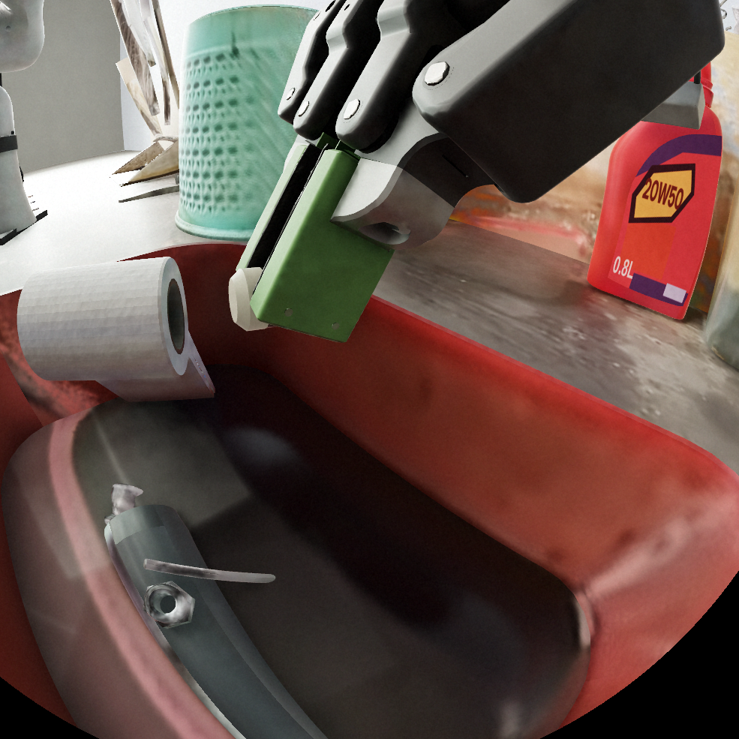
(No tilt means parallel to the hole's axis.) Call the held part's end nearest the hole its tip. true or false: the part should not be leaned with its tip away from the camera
false

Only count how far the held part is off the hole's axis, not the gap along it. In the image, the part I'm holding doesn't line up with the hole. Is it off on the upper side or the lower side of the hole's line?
upper

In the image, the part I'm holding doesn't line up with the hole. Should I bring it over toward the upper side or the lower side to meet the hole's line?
lower

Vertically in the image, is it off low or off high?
High
